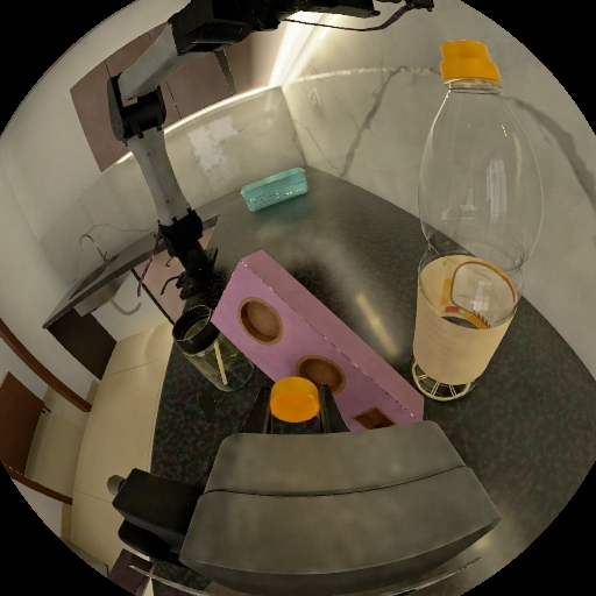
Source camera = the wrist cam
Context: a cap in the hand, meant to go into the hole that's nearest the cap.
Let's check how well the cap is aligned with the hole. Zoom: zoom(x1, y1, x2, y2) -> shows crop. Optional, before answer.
zoom(250, 340, 380, 470)
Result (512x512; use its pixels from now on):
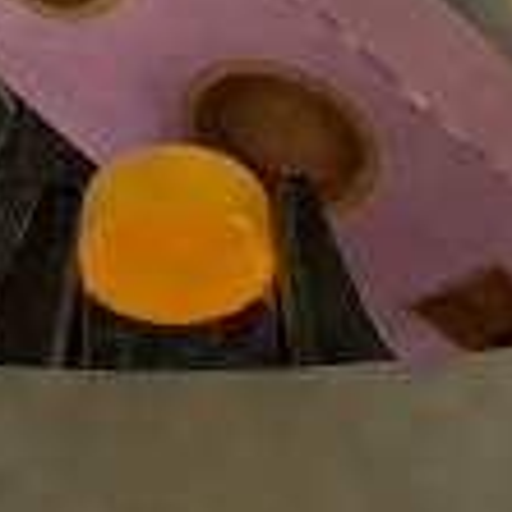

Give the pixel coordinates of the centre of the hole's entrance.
(276, 144)

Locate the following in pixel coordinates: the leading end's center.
(175, 206)

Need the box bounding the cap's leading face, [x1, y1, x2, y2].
[83, 140, 267, 264]

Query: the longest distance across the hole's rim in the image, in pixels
181 px

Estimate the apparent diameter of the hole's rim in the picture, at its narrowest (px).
121 px

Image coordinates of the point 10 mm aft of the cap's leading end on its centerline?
(174, 254)

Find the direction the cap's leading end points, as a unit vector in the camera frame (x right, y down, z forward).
[0.00, -0.39, 0.92]

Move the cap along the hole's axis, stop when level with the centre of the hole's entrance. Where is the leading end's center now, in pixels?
(226, 127)

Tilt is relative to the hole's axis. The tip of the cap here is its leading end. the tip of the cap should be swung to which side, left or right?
right

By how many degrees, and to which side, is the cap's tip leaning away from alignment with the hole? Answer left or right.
23 degrees, left

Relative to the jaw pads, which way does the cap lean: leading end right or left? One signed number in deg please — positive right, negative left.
0

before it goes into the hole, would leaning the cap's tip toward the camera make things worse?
no

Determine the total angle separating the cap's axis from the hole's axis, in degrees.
25 deg
